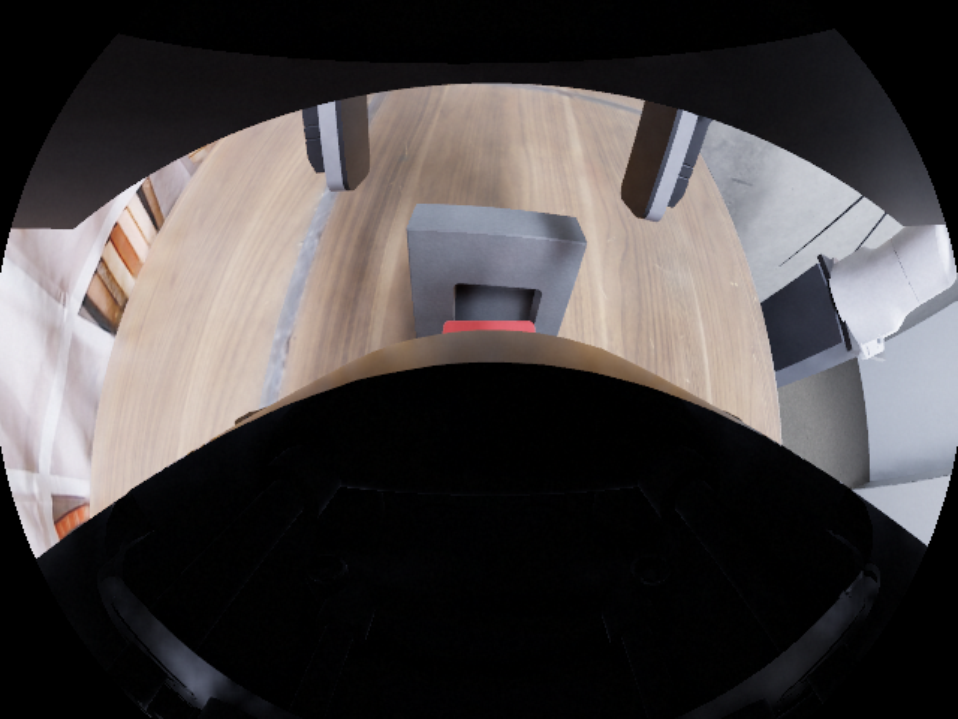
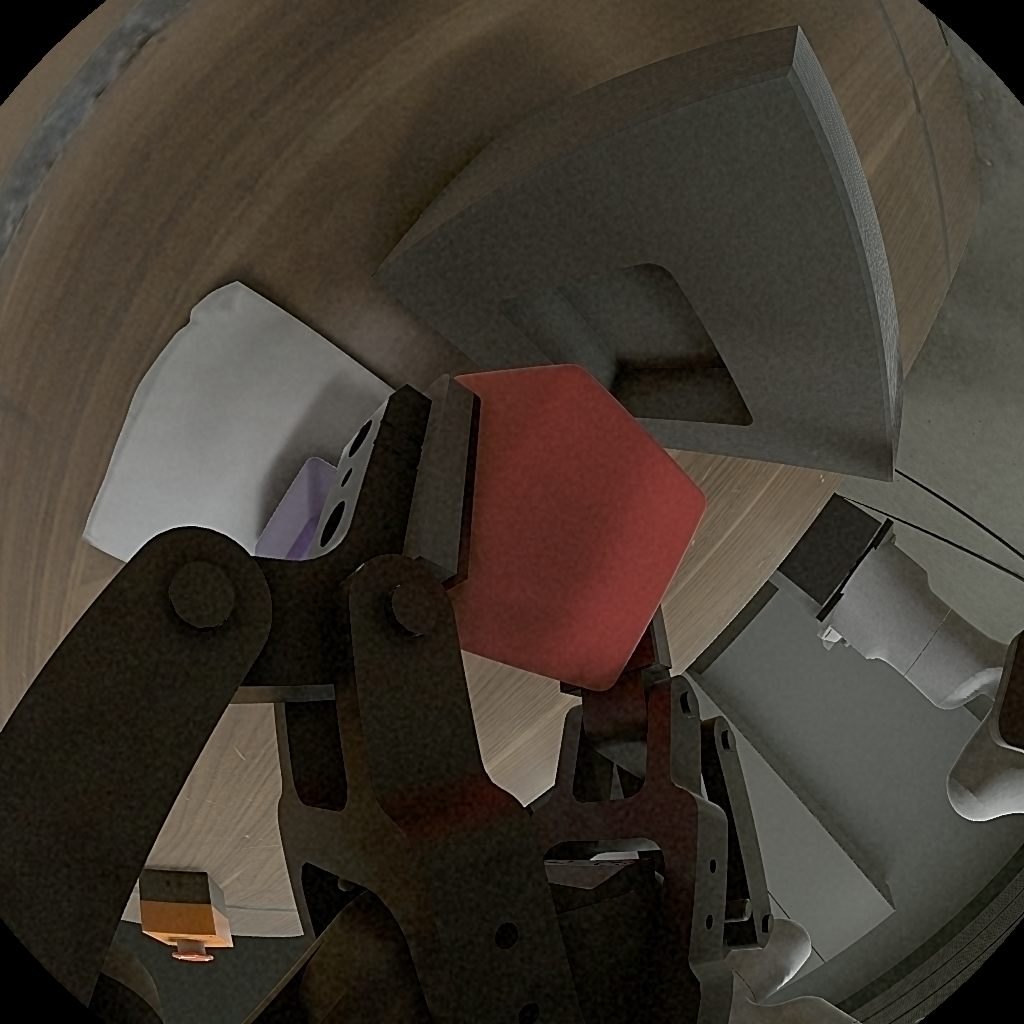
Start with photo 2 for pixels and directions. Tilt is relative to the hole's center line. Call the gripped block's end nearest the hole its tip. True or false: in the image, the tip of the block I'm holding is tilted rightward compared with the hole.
True
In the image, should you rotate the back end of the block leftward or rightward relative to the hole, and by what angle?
Rightward, 2°
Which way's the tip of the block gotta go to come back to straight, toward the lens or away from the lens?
Away
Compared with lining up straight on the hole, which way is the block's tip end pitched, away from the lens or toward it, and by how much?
Toward the lens, 4°
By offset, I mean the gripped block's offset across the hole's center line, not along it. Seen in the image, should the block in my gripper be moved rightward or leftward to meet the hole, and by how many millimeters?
Rightward, 2 mm
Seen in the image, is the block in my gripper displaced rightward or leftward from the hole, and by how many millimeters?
Leftward, 2 mm
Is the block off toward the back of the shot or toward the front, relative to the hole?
Toward the front
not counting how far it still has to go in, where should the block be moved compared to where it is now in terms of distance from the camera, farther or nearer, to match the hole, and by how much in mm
farther, 2 mm
